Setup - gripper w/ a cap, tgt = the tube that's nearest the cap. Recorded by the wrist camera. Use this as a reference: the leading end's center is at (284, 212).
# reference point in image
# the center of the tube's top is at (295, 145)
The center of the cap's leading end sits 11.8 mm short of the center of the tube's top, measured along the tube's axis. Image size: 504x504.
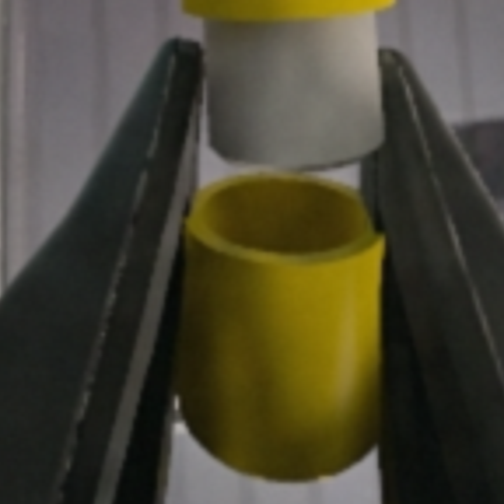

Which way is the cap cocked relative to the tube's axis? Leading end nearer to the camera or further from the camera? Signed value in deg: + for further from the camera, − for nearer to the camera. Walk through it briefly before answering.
Leading end at (284, 212)
20 mm back along its center line: (282, 382)
If it were straight, that would be at (293, 386)
The difference has a component of 3.5 px further from the camera
At about 5.28 px/mm, that's 3.5 / 5.28 = 0.7 mm
Its back end leans asin(0.7 / 20) = 2° that way, so its leading end points nearer to the camera
Answer: -2
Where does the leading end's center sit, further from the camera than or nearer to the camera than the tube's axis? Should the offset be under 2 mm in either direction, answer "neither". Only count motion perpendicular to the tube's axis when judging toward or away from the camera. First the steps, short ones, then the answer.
Leading end at (284, 212), tube at (295, 145)
Gap along the axis ≈ 11.8 mm
Pushed straight on, it lands at (278, 114)
Its miss has a component of 31.0 px further from the camera
Scale that way ≈ 2.47 px/mm
Offset = 31.0 / 2.47 = 12.6 mm
Answer: Further
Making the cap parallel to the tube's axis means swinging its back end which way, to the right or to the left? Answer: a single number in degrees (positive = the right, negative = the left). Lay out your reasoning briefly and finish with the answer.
Leading end at (284, 212)
20 mm back along its center line: (282, 382)
If it were straight, that would be at (293, 386)
The difference has a component of 11.3 px to the left
At about 8.1 px/mm, that's 11.3 / 8.1 = 1.4 mm
Its back end leans asin(1.4 / 20) = 4° that way, so its leading end points to the right
Answer: 4
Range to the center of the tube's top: 8.9 cm
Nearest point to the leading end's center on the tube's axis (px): (302, 259)
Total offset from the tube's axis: 12.7 mm
